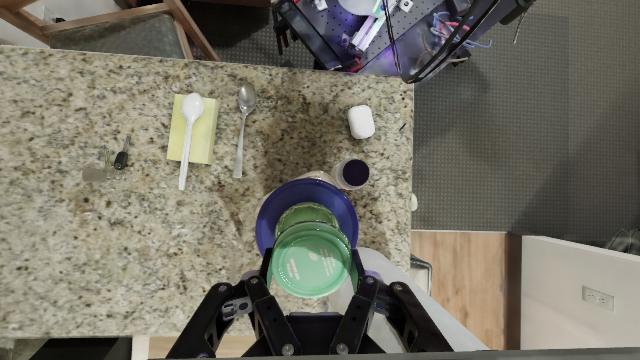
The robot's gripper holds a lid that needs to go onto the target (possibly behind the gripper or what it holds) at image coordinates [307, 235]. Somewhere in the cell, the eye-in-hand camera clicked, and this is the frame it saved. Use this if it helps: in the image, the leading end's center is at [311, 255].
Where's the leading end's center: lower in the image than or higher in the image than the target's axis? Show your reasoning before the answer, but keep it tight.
Leading end at [311, 255], target at [307, 235]
Gap along the axis ≈ 25.8 mm
Pushed straight on, it lands at [310, 247]
Its miss has a component of 11.8 px down in the image
Scale that way ≈ 0.98 px/mm
Offset = 11.8 / 0.98 = 12.0 mm
Answer: Lower

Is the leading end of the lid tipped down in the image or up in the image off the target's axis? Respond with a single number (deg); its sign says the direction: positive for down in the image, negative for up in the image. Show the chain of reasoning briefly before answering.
Leading end at [311, 255]
10 mm back along its center line: [311, 262]
If it were straight, that would be at [312, 259]
The difference has a component of 3.5 px down in the image
At about 1.17 px/mm, that's 3.5 / 1.17 = 3.0 mm
Its rear end leans asin(3.0 / 10) = 17° that way, so its leading end points up in the image
Answer: -17

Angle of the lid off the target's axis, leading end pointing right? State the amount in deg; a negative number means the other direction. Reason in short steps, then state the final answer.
Leading end at [311, 255]
10 mm back along its center line: [311, 262]
If it were straight, that would be at [312, 259]
The difference has a component of 0.3 px left
At about 1.16 px/mm, that's 0.3 / 1.16 = 0.3 mm
Its rear end leans asin(0.3 / 10) = 2° that way, so its leading end points right
Answer: 2

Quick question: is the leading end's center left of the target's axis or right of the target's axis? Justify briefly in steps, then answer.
Leading end at [311, 255], target at [307, 235]
Gap along the axis ≈ 25.8 mm
Pushed straight on, it lands at [310, 247]
Its miss has a component of 2.8 px right
Scale that way ≈ 0.98 px/mm
Offset = 2.8 / 0.98 = 2.9 mm
Answer: Right

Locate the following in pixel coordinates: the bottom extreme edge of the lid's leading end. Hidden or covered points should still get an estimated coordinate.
[311, 288]

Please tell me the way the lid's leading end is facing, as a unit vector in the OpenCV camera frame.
[-0.05, -0.28, 0.96]

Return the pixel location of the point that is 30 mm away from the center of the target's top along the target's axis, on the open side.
[308, 243]

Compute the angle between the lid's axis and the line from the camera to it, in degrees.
35 deg
